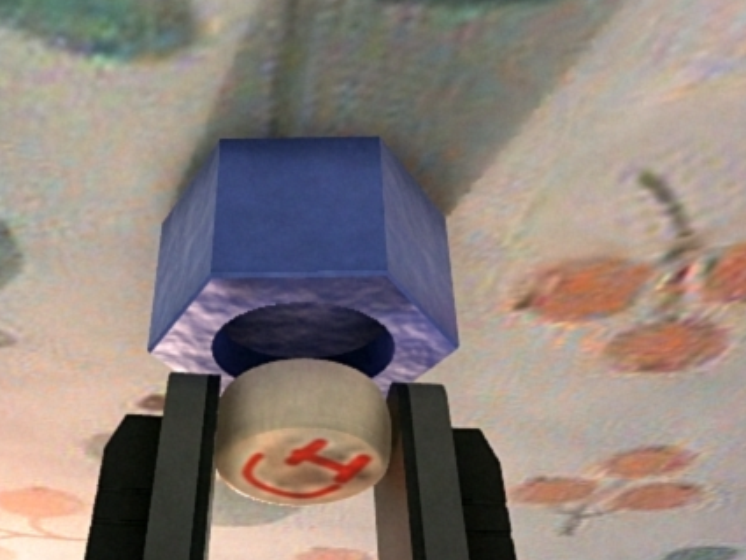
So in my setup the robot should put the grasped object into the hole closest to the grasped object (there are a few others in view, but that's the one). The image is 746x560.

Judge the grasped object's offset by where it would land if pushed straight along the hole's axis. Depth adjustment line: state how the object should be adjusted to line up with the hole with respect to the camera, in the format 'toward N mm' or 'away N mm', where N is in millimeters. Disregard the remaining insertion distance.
toward 4.5 mm
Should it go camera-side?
Yes.
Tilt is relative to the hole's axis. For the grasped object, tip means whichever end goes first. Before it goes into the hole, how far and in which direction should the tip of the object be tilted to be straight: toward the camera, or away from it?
6° toward the camera
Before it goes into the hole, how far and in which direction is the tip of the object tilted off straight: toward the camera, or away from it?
6° away from the camera
